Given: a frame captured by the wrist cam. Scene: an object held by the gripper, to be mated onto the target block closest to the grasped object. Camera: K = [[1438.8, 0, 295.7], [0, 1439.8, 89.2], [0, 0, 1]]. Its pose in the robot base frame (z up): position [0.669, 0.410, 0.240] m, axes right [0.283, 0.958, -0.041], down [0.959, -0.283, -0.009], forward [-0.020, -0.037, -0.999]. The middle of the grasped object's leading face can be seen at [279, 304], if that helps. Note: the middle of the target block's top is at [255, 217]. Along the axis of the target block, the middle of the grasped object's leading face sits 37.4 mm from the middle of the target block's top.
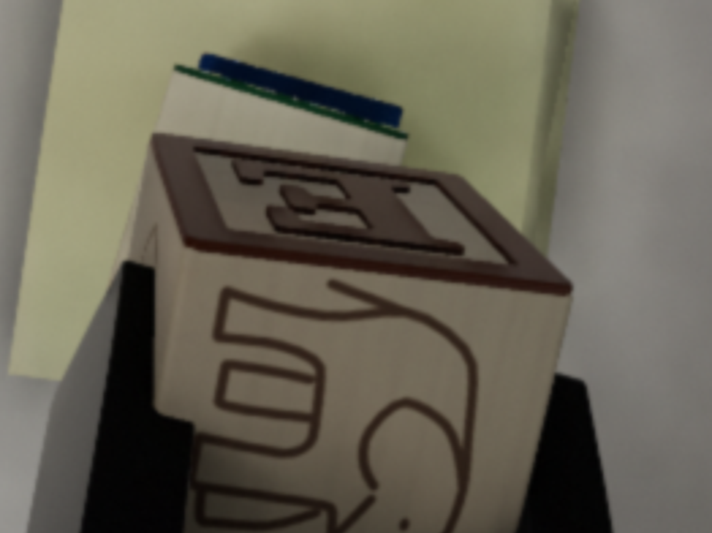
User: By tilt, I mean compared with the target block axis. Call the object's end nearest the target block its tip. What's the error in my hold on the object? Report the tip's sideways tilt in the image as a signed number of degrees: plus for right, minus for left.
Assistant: -13°

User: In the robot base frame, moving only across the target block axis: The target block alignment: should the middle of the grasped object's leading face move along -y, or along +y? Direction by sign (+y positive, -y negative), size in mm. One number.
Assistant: -3

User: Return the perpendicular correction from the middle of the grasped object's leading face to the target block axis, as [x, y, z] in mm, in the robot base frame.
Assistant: [-6.2, -3.2, 0.0]

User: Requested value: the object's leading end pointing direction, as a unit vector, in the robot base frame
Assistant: [-0.29, -0.15, -0.95]

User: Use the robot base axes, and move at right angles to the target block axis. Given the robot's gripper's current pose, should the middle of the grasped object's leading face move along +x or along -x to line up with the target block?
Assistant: -x

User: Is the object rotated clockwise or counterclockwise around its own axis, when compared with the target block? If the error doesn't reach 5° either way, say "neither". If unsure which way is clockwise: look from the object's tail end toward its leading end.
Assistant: Counterclockwise

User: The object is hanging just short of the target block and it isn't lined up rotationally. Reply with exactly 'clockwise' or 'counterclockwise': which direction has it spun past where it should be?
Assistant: counterclockwise

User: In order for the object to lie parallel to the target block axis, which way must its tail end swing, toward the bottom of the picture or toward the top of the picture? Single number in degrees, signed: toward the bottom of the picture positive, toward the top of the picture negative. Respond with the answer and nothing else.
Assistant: -14

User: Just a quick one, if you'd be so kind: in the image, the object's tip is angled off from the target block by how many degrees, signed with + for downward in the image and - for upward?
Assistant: -14°

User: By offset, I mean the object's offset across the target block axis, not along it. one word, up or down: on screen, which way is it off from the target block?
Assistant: down
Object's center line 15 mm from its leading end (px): [310, 371]
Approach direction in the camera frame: [0.04, 0.01, 1.00]
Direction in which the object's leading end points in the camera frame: [-0.18, -0.23, 0.96]
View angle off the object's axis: 24°
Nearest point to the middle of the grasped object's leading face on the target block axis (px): [227, 249]
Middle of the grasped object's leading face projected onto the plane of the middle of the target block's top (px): [296, 260]
